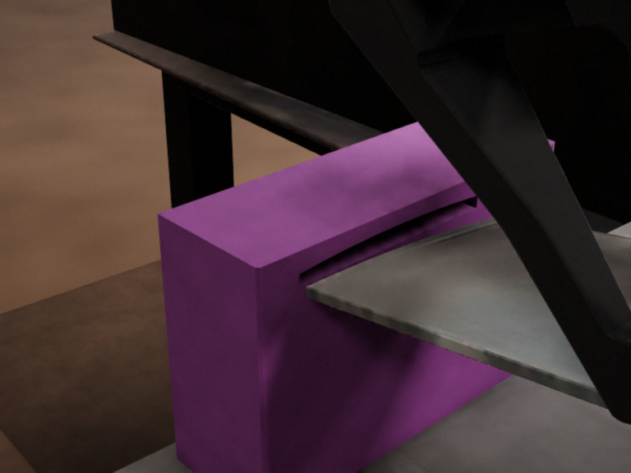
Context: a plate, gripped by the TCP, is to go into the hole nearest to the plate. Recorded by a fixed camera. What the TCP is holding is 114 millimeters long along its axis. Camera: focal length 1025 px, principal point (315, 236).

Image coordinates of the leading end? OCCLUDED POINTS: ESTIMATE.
(412, 251)
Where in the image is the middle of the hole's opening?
(394, 235)
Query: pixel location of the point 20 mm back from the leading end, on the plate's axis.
(469, 266)
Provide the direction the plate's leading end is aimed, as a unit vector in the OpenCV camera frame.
[-0.55, -0.15, 0.82]
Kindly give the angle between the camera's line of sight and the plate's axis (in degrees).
40
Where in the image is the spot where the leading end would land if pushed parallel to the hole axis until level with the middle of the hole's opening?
(391, 241)
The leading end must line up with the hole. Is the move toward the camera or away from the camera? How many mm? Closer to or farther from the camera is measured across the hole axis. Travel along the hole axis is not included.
0.5 mm away
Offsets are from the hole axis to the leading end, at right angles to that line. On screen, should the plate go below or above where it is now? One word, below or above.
above
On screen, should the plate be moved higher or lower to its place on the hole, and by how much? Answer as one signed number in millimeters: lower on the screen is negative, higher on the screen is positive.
+1.6 mm
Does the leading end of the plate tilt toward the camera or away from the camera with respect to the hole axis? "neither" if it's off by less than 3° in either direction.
away
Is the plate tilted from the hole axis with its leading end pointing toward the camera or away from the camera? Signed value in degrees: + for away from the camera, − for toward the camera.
15
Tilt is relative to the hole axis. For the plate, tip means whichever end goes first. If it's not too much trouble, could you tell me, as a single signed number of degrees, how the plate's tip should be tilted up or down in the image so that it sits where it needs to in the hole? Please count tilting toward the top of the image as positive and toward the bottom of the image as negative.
+7°
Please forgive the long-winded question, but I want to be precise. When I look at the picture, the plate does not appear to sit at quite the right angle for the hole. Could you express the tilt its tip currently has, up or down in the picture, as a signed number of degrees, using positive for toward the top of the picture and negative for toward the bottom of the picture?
-7°
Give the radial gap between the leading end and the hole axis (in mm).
1.7
